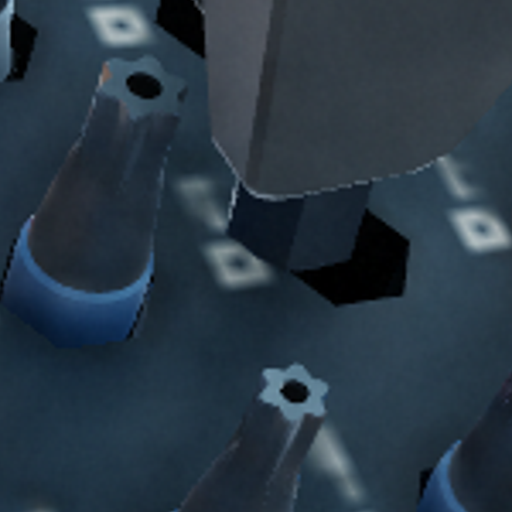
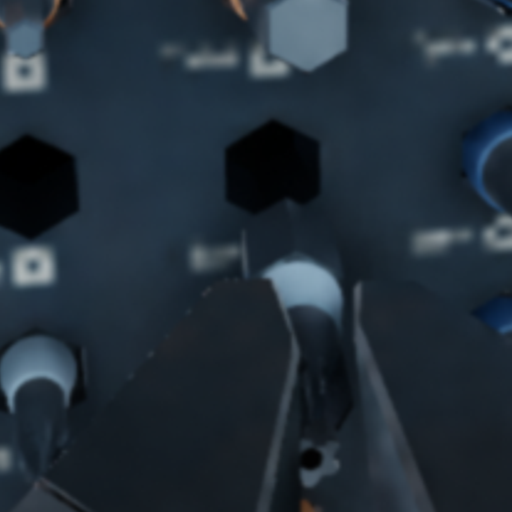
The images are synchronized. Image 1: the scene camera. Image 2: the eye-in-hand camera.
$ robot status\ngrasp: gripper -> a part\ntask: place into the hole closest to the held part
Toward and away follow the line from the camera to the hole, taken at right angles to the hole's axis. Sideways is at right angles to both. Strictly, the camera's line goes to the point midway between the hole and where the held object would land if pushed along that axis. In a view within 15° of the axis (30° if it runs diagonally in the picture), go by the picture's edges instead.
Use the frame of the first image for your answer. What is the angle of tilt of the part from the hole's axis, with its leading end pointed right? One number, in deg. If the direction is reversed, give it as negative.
5
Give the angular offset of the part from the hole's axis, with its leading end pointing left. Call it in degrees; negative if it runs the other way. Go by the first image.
-5
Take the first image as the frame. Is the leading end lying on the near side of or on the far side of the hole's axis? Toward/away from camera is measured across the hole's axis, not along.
Near side
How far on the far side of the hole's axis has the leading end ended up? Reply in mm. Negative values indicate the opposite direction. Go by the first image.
-3.1
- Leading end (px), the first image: [289, 232]
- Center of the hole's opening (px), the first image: [344, 251]
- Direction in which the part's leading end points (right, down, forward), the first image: [-0.31, 0.74, 0.59]
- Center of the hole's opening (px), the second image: [273, 171]
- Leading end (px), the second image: [286, 240]
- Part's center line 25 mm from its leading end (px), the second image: [318, 427]
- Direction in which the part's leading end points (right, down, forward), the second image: [-0.04, -0.24, 0.97]
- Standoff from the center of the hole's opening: 2.8 mm
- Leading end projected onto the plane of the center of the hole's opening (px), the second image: [279, 226]
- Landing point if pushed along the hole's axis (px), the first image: [274, 267]
